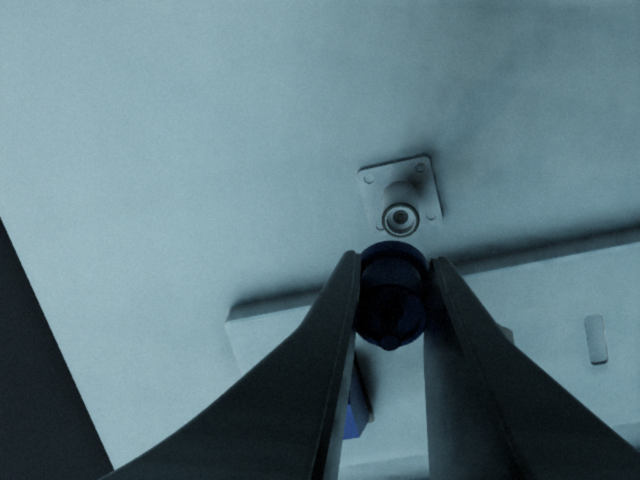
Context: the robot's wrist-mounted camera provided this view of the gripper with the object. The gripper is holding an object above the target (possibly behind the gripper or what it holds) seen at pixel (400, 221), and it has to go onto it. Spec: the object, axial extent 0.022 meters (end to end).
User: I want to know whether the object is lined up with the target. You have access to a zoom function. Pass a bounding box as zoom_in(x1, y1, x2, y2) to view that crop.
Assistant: zoom_in(280, 120, 540, 380)
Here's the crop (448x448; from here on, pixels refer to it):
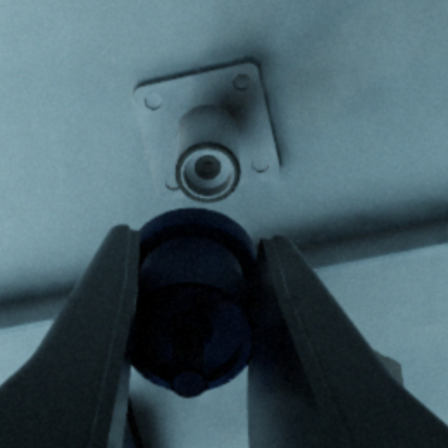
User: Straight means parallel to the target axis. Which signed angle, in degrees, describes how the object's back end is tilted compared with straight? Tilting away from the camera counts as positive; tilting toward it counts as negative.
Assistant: +6°
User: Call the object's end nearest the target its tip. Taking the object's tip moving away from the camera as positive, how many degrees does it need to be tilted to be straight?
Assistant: 6°
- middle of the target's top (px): (207, 174)
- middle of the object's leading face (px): (191, 262)
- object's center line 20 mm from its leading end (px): (189, 370)
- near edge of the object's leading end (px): (191, 204)
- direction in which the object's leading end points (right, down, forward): [0.09, -0.49, 0.87]
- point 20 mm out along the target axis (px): (208, 239)
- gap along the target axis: 26 mm
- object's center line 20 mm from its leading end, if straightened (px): (190, 352)
